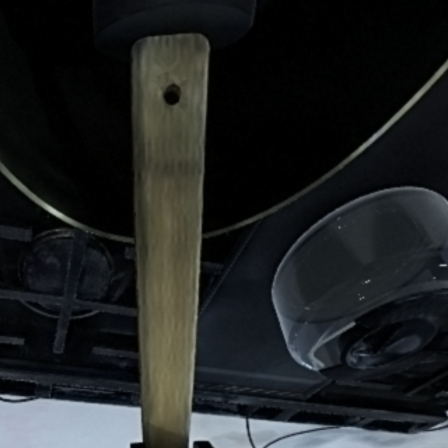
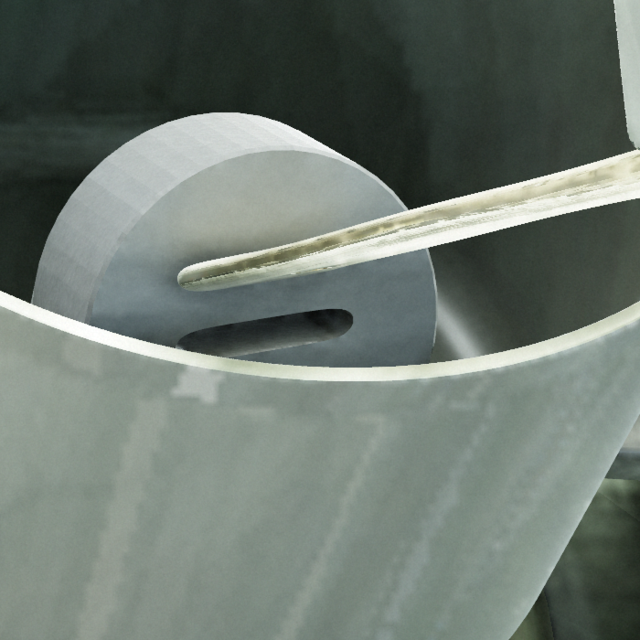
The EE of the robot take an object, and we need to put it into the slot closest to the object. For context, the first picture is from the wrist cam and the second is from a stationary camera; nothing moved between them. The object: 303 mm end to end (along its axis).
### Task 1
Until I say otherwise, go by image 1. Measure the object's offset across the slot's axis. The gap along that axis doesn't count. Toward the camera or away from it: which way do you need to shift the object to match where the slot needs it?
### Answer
Away

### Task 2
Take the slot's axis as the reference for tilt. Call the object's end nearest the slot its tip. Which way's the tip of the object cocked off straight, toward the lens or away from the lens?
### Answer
Away

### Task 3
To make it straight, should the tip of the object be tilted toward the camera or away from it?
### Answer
The tip should be tilted 22° toward the camera.

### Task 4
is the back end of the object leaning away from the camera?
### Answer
no

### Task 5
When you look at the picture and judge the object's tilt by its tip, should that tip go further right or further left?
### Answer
The tip should go further right.

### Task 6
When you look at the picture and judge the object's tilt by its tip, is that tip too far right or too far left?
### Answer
The tip is too far left.

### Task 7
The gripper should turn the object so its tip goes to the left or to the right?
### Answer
So the tip goes to the right.
